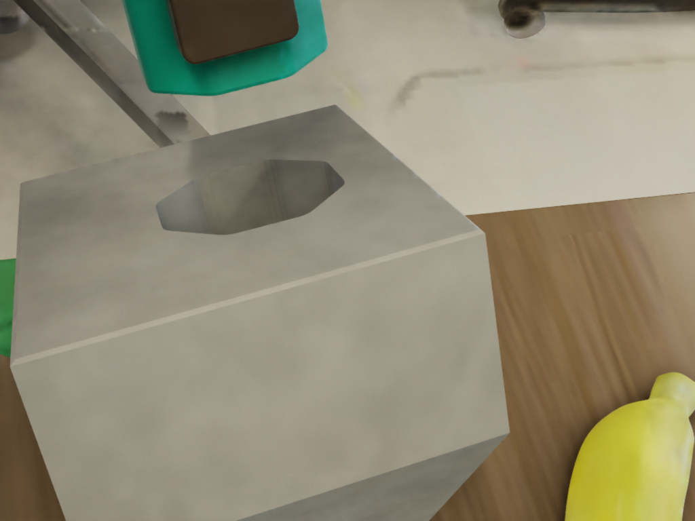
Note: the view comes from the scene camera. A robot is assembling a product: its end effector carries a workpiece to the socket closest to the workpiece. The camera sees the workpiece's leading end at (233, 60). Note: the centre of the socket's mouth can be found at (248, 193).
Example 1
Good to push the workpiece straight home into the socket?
No. Swing the workpiece's back end 5 degrees away from the viewer, pivoting on its leading end. Shift the workpiece 3.1 mm to the left. Then guide it straight in.
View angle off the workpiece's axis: 72 degrees
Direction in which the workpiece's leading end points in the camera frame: [0.16, 0.85, 0.50]
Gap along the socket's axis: 28.7 mm
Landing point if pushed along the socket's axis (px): (262, 189)
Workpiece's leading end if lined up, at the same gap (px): (219, 64)
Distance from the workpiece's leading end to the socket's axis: 3.1 mm
